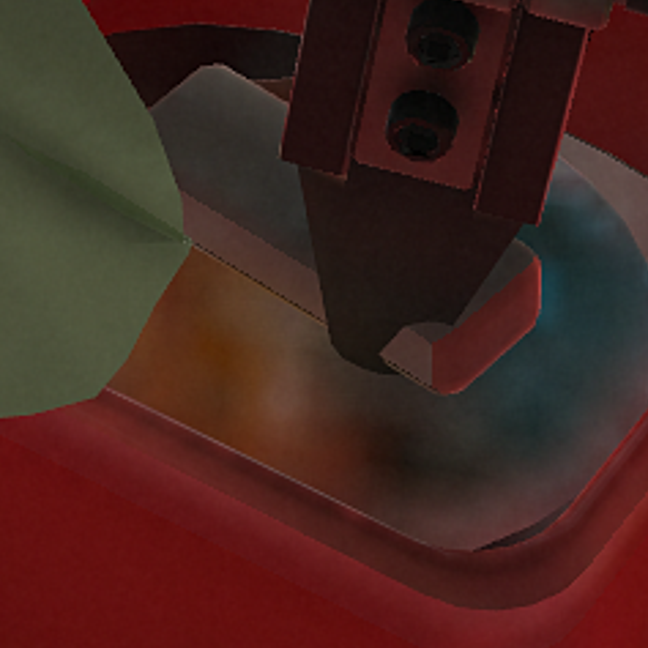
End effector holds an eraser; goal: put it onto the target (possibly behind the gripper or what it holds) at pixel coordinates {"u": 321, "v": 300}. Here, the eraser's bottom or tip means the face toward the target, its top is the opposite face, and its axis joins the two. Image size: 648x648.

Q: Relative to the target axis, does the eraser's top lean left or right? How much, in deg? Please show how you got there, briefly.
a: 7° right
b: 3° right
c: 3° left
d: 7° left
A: Bottom at (328, 266)
10 mm back along its center line: (327, 179)
If it were straight, that would be at (334, 181)
The difference has a component of 6.9 px left
At about 12.54 px/mm, that's 6.9 / 12.54 = 0.6 mm
Its top leans asin(0.6 / 10) = 3° that way, so its bottom points right
So: c

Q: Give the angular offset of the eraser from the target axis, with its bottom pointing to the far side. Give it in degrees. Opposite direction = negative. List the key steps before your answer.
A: If it were straight, the eraser would be seen about 43° from end-on
It's seen about 44° from end-on
Its top leans 44 - 43 = 1° to the far side, so its bottom points to the near side
So: -1

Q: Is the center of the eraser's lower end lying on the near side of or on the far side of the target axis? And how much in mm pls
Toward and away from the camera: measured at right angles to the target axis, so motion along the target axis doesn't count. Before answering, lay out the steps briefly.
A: Bottom at (328, 266), target at (321, 300)
Gap along the axis ≈ 3.8 mm
Pushed straight on, it lands at (326, 298)
Its miss has a component of 2.5 px to the far side
Scale that way ≈ 9.06 px/mm
Offset = 2.5 / 9.06 = 0.3 mm
So: far side, 0.3 mm
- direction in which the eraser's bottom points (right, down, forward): [-0.01, 0.71, 0.70]
